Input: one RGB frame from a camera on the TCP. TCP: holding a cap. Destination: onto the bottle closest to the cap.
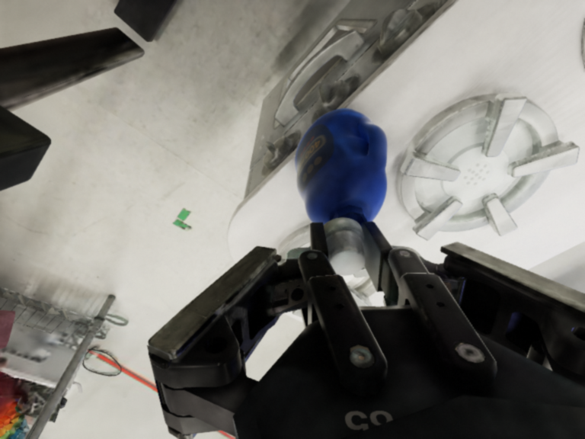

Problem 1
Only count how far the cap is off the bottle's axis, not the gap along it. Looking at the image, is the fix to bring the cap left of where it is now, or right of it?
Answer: The fix is to bring it right.
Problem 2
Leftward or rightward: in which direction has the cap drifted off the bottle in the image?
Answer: Leftward
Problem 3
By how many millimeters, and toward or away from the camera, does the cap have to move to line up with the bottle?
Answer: 2.1 mm toward the camera.
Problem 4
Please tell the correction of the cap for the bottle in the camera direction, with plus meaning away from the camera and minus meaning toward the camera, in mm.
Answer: -2.1 mm
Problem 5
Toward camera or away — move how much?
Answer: 2.1 mm toward the camera.
